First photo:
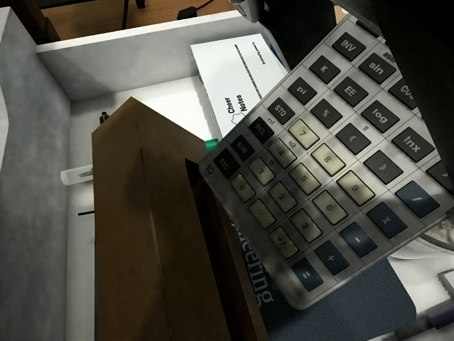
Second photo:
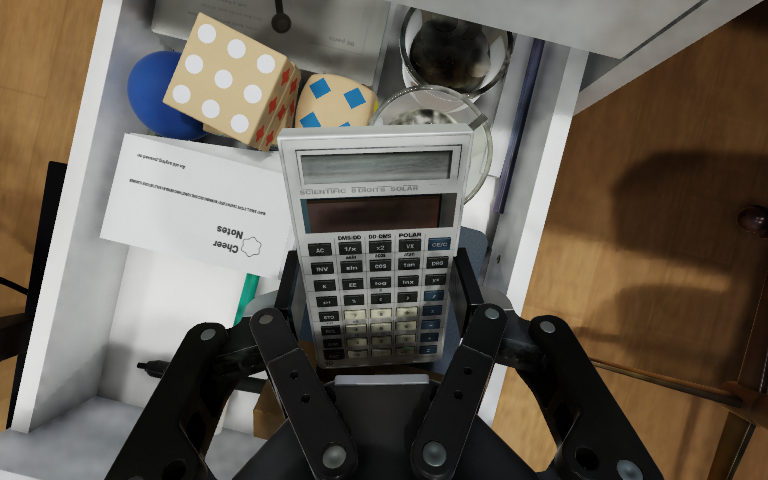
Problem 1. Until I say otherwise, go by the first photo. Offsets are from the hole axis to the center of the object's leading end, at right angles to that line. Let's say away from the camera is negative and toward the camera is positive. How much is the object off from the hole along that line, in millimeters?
-11 mm

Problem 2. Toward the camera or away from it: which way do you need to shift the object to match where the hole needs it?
Toward

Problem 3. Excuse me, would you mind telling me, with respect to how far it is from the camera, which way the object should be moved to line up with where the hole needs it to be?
Nearer the camera

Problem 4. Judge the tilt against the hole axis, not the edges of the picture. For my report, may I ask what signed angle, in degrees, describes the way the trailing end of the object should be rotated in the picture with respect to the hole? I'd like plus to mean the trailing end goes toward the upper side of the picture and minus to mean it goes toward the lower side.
-11°

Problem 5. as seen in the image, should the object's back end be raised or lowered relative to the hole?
it should be lowered.

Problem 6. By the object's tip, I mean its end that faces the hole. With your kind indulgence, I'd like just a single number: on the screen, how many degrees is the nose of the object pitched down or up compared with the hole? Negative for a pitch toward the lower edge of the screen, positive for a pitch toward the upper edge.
-11°

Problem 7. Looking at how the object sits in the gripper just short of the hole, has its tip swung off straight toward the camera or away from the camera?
Its tip has swung 2° toward the camera.

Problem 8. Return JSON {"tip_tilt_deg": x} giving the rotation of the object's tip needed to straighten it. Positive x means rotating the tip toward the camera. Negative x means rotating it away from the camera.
{"tip_tilt_deg": -2}

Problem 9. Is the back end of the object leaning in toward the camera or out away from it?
away

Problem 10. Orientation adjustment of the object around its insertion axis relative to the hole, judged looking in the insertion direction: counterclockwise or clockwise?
clockwise
